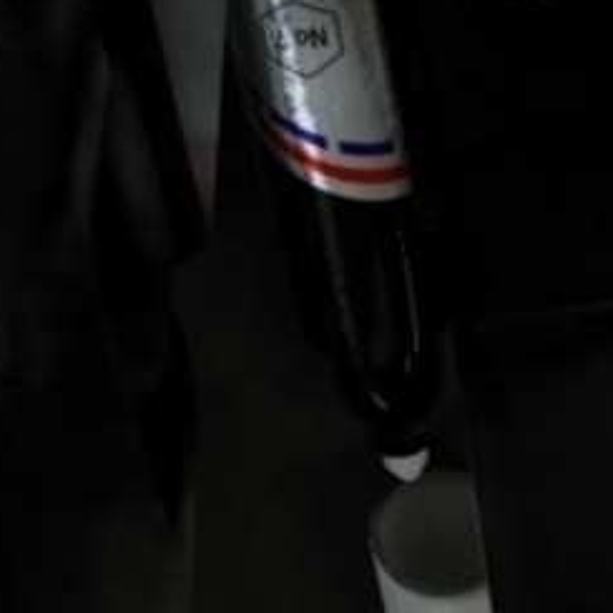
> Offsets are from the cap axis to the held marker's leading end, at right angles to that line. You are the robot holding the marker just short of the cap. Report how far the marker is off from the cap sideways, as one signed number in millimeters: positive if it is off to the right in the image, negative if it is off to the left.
-1.9 mm
